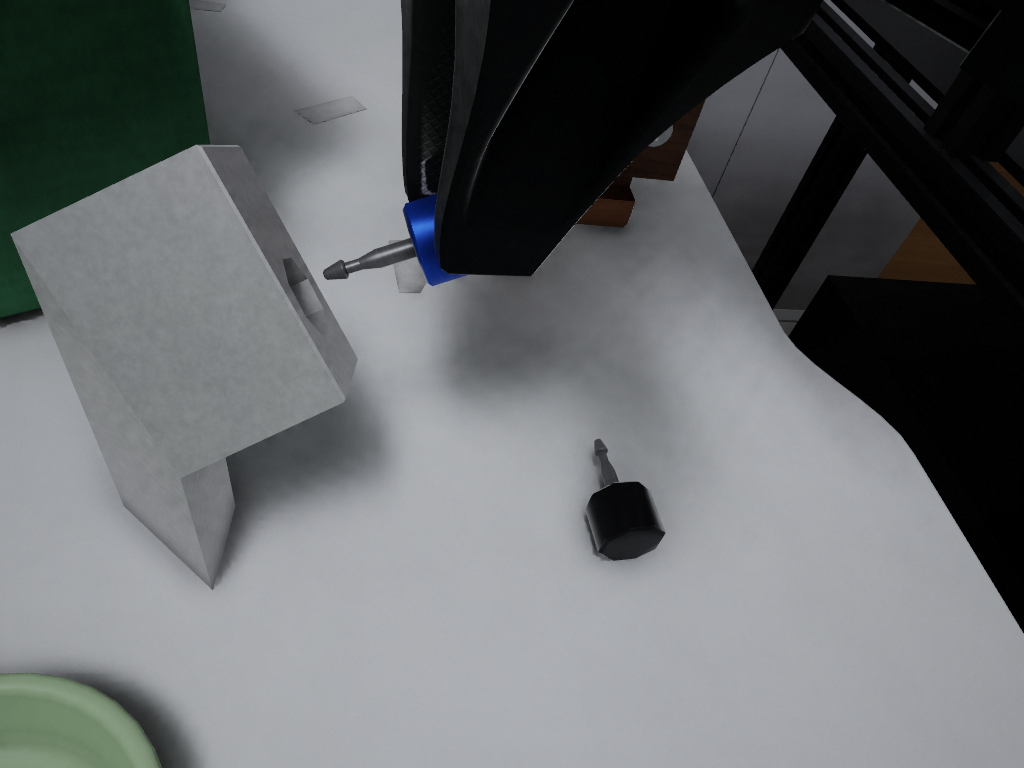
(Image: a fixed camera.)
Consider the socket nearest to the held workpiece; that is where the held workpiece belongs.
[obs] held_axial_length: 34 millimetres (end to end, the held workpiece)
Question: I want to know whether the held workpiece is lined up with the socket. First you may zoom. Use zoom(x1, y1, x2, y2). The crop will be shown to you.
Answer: zoom(220, 130, 480, 390)
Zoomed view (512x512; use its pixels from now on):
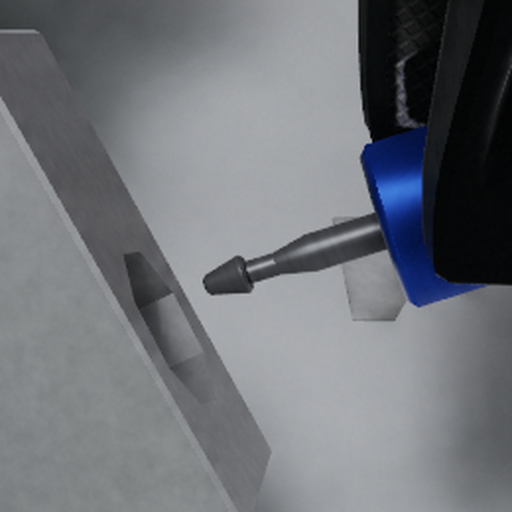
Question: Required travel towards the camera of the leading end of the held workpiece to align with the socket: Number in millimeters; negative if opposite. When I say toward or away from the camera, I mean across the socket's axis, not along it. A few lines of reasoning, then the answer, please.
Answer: Leading end at x=205, y=286, socket at x=171, y=328
Gap along the axis ≈ 3.4 mm
Pushed straight in, it lands at x=175, y=300
Its miss has a component of 17.3 px further from the camera
Scale that way ≈ 2.22 px/mm
Offset = 17.3 / 2.22 = 7.8 mm
=> 7.8
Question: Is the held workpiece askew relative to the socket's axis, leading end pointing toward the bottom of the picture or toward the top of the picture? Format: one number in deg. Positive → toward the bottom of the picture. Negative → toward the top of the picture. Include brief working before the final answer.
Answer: Leading end at x=205, y=286
20 mm back along its center line: x=389, y=228
If it were straight, that would be at x=379, y=204
The difference has a component of 26.2 px toward the bottom of the picture
At about 9.92 px/mm, that's 26.2 / 9.92 = 2.6 mm
Its rear end leans asin(2.6 / 20) = 7° that way, so its leading end points toward the top of the picture
=> -7
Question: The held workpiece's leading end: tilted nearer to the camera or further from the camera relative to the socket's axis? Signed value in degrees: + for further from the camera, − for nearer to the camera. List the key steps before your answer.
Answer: If it were straight, the held workpiece would be seen about 79° from end-on
It's seen about 80° from end-on
Its rear end leans 80 - 79 = 1° further from the camera, so its leading end points nearer to the camera
=> -1
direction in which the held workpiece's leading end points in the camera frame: [-0.95, 0.30, -0.02]
